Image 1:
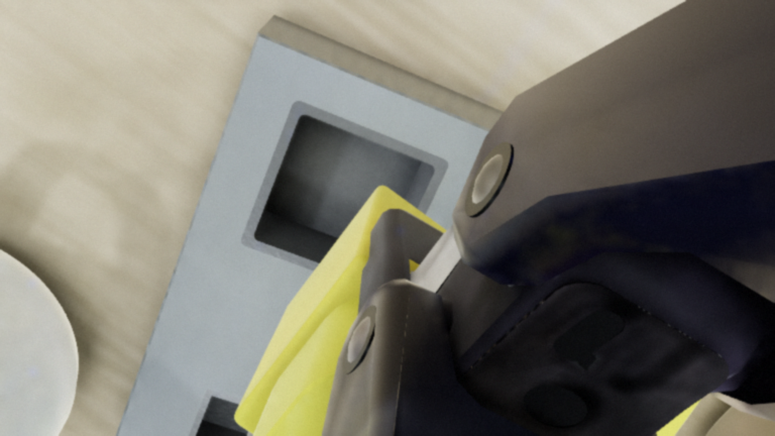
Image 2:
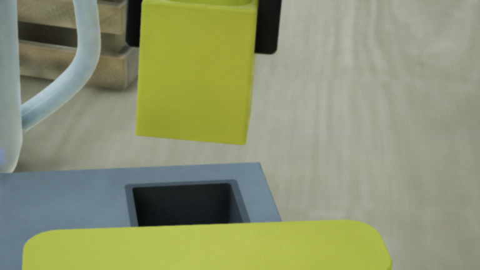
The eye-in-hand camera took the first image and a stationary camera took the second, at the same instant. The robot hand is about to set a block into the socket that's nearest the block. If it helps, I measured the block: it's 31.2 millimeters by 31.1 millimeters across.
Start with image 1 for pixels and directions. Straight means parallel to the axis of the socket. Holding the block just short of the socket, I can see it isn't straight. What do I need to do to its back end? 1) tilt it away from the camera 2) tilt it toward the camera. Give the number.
1
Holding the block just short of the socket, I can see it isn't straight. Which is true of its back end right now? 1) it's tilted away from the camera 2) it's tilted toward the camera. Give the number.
2
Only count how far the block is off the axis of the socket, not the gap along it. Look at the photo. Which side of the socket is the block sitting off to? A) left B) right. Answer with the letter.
B
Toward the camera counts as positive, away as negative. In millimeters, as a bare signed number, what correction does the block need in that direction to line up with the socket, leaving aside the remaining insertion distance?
5
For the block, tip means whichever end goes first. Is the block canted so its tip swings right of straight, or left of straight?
Right
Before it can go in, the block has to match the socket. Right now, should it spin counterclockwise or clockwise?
counterclockwise
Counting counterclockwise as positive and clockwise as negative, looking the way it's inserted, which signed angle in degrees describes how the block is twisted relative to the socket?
-13°
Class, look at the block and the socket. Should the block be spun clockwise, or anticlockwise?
anticlockwise
